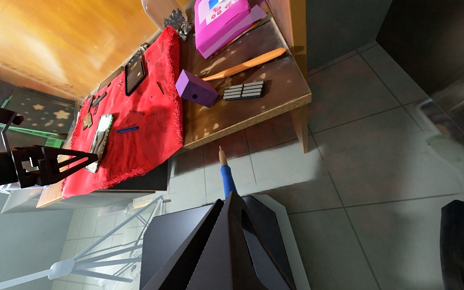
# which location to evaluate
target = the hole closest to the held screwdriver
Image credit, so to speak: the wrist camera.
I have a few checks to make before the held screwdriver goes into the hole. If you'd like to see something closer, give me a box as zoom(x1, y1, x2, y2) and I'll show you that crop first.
zoom(150, 80, 270, 200)
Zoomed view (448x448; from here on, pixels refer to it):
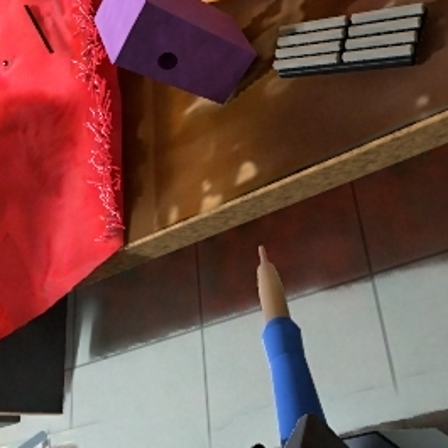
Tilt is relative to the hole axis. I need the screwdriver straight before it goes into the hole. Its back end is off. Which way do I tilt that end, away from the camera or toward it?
Away from the camera.
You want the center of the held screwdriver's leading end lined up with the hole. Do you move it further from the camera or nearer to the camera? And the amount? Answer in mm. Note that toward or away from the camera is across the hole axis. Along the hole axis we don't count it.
Further, 0.5 mm
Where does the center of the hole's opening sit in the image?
[167, 61]
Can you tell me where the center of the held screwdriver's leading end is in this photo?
[261, 247]
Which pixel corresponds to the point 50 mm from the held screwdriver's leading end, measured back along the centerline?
[299, 408]
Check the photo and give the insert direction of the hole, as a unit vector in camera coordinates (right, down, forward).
[-0.43, -0.75, 0.50]
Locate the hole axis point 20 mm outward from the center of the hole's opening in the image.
[183, 93]
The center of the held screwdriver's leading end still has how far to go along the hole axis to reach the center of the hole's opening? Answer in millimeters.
93.7 mm
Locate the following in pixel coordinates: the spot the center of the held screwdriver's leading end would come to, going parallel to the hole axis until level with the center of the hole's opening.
[166, 60]
